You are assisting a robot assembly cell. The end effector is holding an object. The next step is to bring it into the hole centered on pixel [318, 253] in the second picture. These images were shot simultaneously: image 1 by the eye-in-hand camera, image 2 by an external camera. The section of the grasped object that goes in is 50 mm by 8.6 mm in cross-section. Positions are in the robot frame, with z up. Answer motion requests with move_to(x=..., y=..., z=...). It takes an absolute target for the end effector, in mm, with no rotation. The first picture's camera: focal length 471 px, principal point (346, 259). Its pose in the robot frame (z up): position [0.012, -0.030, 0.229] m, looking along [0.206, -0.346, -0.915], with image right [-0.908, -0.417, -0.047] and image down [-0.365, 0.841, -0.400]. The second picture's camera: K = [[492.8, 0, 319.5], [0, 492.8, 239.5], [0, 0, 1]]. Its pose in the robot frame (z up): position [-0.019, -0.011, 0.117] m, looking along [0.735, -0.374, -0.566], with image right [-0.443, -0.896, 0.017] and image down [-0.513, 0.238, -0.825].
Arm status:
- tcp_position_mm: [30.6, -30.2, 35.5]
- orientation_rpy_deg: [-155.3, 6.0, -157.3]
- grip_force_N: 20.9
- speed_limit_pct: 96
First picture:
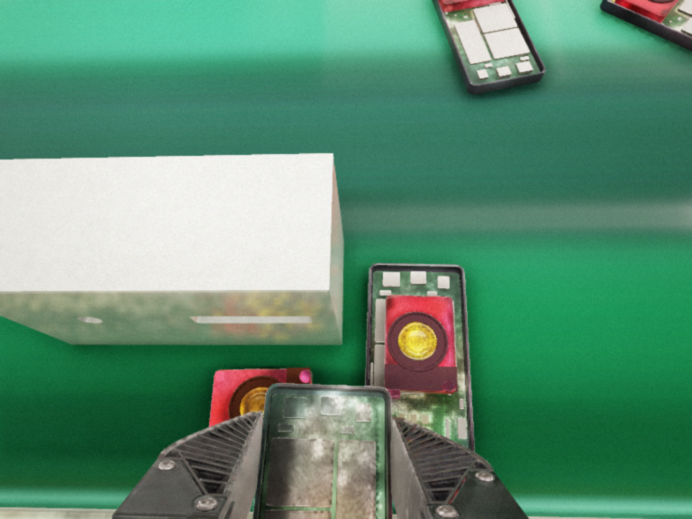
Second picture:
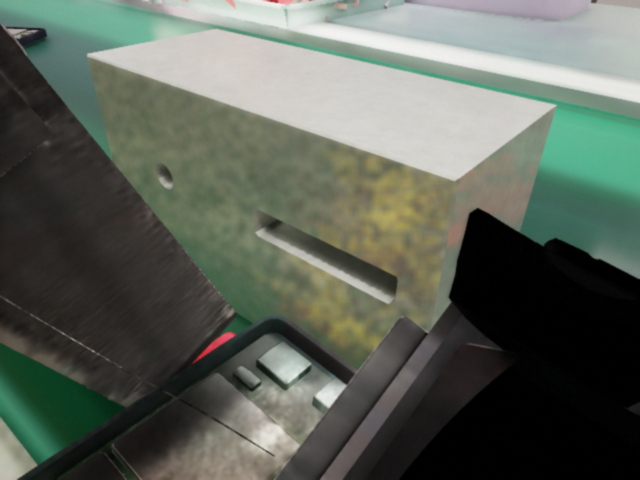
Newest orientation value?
[-155.3, 6.0, -157.3]

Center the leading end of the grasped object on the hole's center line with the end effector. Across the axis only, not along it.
move_to(x=61.4, y=-16.6, z=38.6)
